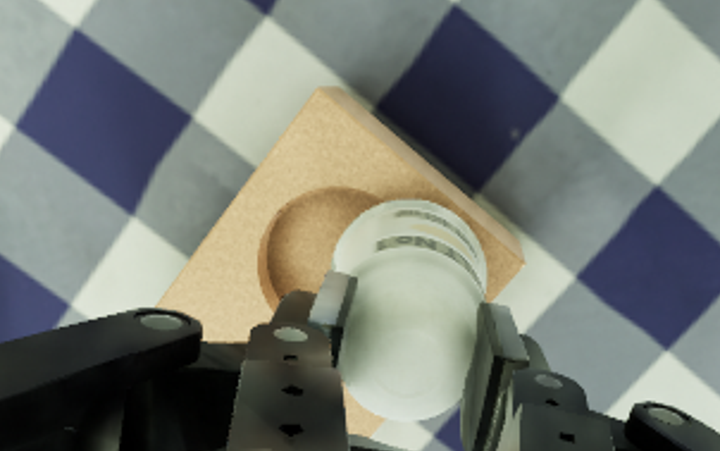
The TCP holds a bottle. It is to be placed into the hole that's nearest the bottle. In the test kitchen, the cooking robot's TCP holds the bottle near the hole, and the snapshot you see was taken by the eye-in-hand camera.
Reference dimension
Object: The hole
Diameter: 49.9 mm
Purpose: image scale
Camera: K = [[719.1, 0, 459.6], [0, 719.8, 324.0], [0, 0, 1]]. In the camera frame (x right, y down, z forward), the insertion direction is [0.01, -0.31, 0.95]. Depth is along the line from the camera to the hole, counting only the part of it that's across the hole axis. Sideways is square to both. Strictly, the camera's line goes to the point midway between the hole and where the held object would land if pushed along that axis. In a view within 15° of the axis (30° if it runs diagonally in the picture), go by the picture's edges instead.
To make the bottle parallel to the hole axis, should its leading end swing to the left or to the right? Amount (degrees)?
right, 4 degrees

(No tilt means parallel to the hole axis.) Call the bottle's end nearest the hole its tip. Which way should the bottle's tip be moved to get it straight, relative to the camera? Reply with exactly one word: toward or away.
toward

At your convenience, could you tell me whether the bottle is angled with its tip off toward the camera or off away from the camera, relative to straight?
Away

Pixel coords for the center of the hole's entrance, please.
(341, 271)

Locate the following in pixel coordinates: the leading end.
(409, 276)

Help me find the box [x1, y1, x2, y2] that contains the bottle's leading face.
[331, 198, 486, 348]

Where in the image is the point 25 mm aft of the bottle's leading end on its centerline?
(408, 299)

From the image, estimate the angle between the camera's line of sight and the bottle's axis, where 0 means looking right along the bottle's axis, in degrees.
14 degrees

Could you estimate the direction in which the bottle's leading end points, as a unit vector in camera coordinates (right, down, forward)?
[-0.06, -0.31, 0.95]

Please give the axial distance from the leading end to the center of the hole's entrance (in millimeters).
2.6 mm

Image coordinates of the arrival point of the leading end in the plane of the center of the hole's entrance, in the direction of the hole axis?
(409, 274)

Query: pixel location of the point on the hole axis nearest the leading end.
(339, 273)

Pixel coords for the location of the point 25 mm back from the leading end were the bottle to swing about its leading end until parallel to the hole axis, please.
(401, 300)

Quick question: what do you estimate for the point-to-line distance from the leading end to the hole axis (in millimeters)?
20.4 mm
